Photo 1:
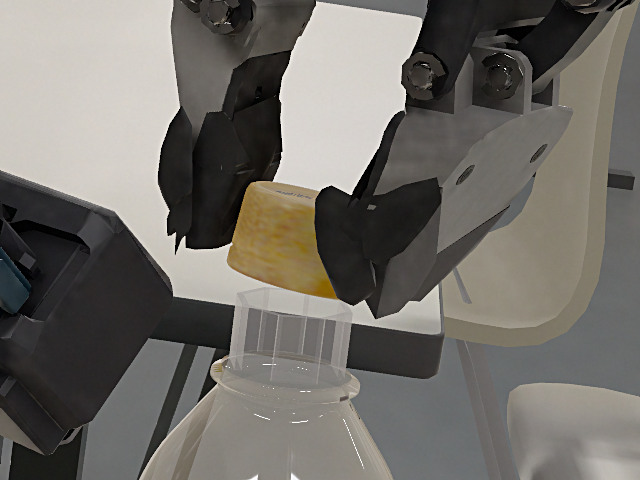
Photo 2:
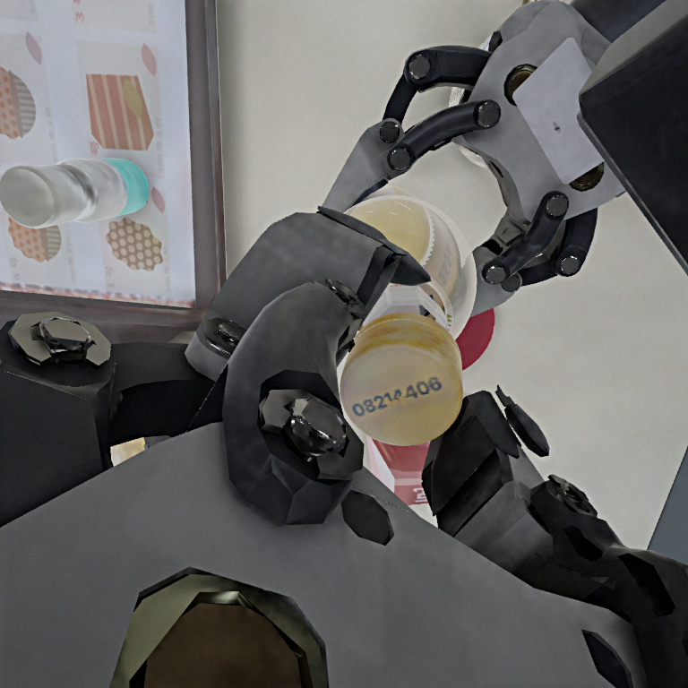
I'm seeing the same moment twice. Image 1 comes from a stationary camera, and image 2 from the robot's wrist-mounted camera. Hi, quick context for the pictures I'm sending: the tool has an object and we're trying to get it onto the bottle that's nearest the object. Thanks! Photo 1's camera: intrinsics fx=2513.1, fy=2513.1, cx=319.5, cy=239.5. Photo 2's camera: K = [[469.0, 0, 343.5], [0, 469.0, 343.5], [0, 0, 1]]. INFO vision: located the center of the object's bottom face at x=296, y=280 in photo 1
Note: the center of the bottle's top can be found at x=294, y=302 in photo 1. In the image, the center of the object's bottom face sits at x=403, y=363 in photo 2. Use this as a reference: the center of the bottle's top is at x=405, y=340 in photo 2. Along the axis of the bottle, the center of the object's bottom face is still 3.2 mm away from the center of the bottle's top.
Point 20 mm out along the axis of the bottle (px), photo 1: x=306, y=205
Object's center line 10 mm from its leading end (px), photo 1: x=308, y=232
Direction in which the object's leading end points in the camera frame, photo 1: [-0.25, 0.96, 0.13]
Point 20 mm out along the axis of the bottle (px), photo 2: x=413, y=373
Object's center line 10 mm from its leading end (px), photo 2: x=401, y=382
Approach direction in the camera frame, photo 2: [0.04, -0.37, 0.93]
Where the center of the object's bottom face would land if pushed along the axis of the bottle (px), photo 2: x=403, y=358
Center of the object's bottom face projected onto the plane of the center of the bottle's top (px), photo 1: x=294, y=296

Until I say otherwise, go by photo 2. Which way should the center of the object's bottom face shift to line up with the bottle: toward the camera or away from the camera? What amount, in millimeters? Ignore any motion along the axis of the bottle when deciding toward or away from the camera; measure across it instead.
Toward, 5 mm

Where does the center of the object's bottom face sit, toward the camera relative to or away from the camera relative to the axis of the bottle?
Away

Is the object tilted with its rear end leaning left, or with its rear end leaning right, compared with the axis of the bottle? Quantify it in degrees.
Left, 9 degrees

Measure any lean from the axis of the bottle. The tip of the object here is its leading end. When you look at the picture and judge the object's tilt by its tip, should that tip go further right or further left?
The tip should go further left.

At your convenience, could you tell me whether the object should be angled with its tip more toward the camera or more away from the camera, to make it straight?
Away

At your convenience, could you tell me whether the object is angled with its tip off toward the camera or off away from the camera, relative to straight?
Toward

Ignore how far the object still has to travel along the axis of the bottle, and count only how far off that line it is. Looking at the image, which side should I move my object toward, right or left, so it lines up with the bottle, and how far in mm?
Right, 2 mm

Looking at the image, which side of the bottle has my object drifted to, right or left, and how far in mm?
Left, 2 mm
